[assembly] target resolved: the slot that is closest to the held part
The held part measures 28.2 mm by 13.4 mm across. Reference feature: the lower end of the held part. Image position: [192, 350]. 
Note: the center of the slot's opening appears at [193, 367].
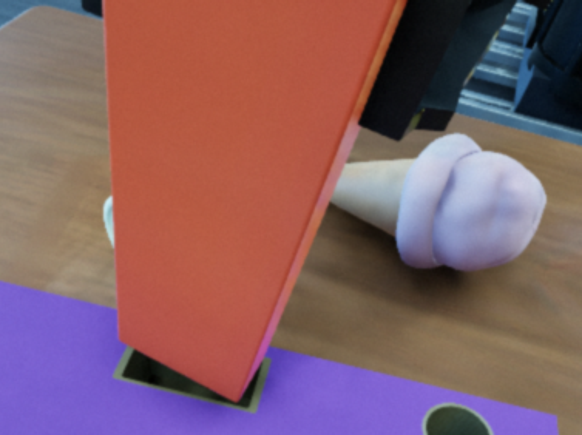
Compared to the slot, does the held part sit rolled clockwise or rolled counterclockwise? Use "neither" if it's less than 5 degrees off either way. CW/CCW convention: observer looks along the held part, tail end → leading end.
clockwise
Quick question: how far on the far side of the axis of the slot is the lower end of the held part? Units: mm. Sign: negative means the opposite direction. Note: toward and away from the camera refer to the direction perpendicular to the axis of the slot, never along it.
0.4
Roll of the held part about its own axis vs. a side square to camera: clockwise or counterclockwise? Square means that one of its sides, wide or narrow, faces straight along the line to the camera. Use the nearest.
clockwise
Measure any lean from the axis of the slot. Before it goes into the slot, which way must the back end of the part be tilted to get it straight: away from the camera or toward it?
The back end must be tilted 5° away from the camera.
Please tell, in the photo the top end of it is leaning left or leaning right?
right
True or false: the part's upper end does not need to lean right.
true
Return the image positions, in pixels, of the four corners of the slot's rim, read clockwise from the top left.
[143, 330], [263, 359], [248, 408], [120, 376]
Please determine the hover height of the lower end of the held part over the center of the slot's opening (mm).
5.4 mm
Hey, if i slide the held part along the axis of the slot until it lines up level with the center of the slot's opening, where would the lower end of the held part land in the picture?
[193, 366]
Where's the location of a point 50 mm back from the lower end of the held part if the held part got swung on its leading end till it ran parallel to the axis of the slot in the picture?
[180, 84]
